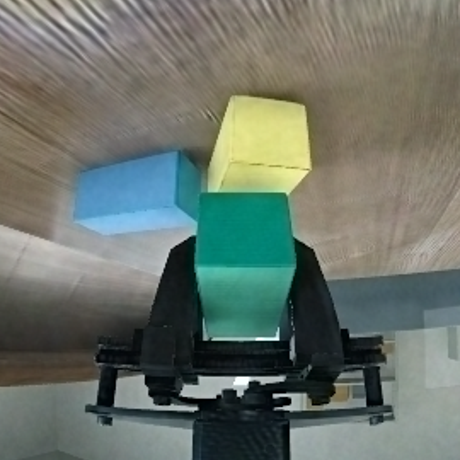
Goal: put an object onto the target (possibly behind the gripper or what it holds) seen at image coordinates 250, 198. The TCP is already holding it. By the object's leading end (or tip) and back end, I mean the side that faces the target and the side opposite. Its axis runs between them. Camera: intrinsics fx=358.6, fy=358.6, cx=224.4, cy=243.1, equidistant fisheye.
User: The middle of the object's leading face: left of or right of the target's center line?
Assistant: left
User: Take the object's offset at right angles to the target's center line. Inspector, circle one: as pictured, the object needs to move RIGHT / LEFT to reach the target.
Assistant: Right
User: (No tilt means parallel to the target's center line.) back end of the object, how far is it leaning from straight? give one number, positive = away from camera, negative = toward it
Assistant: -20°
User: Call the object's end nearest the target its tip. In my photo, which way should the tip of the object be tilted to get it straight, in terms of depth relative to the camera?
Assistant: Toward the camera
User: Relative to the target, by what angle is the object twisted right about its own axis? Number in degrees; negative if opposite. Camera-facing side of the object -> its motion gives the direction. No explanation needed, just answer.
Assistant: -11
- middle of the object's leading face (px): [242, 243]
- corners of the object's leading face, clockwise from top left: [198, 190], [287, 191], [272, 280], [209, 280]
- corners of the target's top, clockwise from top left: [229, 161], [313, 169], [264, 223], [205, 220]
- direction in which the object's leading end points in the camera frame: [0.02, -0.82, 0.57]
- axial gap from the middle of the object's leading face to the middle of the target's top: 1.79 cm
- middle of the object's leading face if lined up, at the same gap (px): [251, 241]
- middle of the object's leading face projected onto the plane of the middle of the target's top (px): [241, 200]
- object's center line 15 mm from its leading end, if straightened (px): [242, 281]
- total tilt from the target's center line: 20°
